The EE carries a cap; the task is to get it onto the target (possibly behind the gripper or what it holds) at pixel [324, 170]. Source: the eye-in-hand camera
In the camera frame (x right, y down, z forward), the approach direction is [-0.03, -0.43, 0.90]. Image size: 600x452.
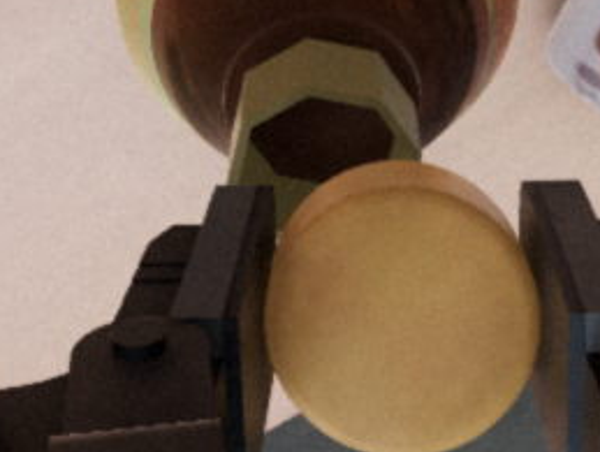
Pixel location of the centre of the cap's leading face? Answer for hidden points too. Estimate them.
(398, 284)
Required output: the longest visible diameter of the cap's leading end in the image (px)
256 px
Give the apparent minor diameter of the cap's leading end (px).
250 px
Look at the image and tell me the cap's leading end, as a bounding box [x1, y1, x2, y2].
[270, 157, 526, 409]
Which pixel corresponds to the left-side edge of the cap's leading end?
(270, 291)
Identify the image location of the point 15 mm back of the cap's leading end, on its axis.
(401, 323)
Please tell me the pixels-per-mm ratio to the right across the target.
7.7
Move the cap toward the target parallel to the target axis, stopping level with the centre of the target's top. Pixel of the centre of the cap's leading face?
(390, 207)
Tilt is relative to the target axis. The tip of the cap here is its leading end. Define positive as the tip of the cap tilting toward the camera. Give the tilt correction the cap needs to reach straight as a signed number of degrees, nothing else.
22.5
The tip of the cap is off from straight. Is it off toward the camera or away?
away
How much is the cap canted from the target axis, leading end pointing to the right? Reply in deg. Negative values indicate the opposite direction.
1.2
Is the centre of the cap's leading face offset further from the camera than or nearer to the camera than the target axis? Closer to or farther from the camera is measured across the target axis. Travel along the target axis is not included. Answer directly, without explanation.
further
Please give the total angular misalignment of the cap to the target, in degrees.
22.5°
